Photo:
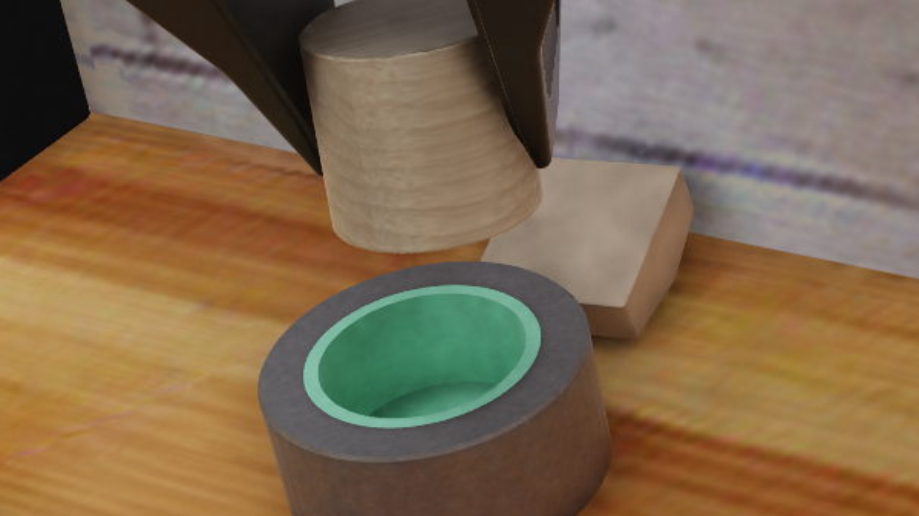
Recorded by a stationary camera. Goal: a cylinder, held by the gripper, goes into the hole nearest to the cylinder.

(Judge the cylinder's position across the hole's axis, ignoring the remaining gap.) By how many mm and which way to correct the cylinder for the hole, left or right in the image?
7 mm left
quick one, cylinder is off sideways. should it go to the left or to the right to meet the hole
to the left
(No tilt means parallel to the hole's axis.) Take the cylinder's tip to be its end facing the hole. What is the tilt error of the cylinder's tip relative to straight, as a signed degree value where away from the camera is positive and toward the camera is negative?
-8°
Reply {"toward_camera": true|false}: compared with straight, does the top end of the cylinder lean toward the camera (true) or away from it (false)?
{"toward_camera": false}
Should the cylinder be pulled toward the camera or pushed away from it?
pushed
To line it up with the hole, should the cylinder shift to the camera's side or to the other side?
the other side
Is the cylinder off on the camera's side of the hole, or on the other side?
the camera's side
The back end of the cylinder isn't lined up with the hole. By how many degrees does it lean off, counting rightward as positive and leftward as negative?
+3°
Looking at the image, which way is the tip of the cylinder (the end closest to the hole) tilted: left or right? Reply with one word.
left
